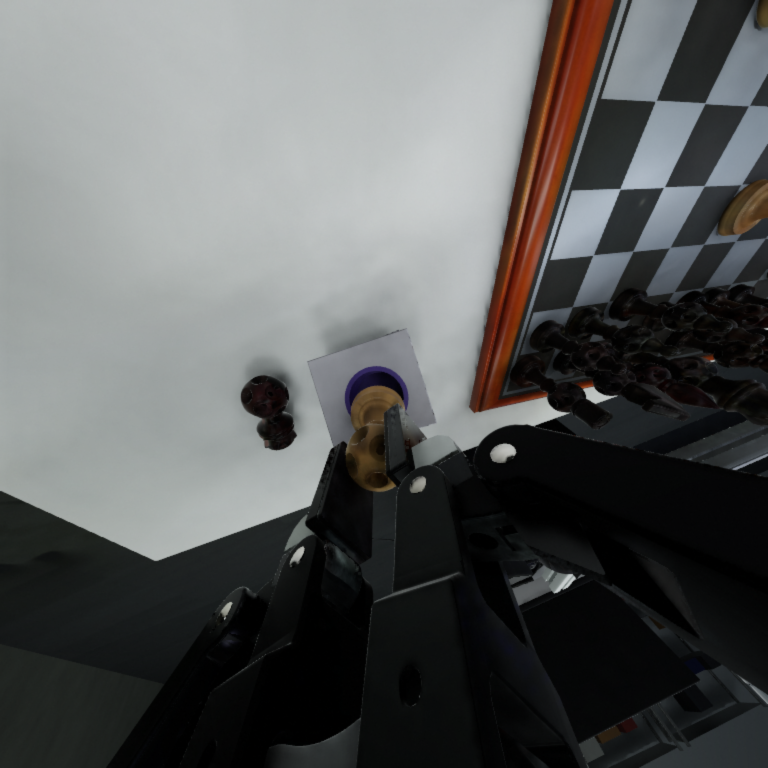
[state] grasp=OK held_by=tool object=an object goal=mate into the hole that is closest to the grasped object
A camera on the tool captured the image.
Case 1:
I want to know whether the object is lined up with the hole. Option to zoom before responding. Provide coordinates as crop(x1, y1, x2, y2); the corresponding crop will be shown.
crop(260, 310, 420, 470)
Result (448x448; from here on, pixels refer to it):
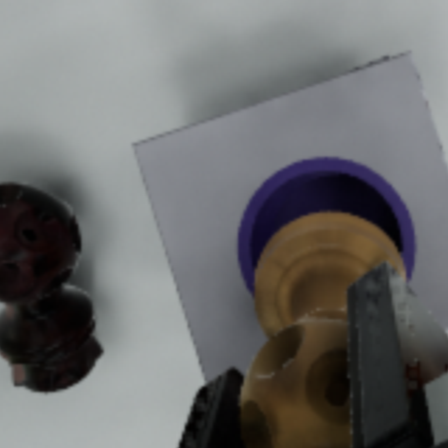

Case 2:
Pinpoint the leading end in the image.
(331, 281)

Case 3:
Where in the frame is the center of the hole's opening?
(325, 247)

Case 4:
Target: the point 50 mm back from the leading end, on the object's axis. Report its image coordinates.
(321, 435)

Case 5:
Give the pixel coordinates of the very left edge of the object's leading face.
(256, 283)

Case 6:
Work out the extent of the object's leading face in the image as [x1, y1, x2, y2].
[256, 210, 405, 348]

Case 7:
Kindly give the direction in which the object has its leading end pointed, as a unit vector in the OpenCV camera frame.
[0.00, -0.29, 0.96]

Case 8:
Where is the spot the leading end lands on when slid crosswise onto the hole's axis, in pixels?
(321, 249)

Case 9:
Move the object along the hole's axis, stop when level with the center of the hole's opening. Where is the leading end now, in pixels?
(334, 277)

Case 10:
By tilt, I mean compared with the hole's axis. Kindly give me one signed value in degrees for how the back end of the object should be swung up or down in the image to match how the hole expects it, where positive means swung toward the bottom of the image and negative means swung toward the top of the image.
-16.1°

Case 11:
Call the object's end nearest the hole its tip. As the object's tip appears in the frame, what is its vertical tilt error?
Tip tilted up

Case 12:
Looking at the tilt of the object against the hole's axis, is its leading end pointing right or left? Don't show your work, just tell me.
left

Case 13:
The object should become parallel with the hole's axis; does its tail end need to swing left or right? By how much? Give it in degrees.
left, 4.8°

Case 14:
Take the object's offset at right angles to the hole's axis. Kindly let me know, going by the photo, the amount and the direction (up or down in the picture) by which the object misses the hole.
Down, 7 mm

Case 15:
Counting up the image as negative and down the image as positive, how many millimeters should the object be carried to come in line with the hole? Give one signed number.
-7 mm
